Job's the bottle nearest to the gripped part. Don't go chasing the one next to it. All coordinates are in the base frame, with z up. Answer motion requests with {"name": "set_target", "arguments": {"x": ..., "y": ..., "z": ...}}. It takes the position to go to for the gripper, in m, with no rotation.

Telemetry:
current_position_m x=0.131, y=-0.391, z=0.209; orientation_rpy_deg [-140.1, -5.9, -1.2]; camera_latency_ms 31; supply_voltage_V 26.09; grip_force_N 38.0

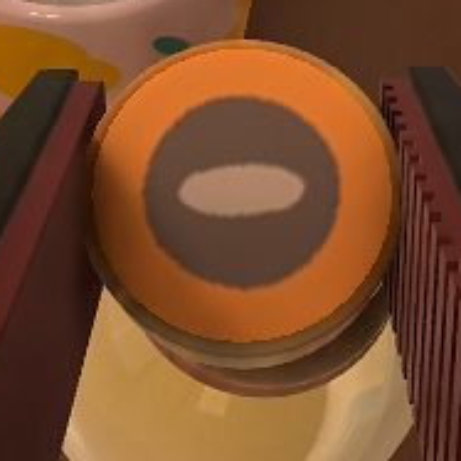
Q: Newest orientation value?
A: [-140.1, -5.9, -1.2]
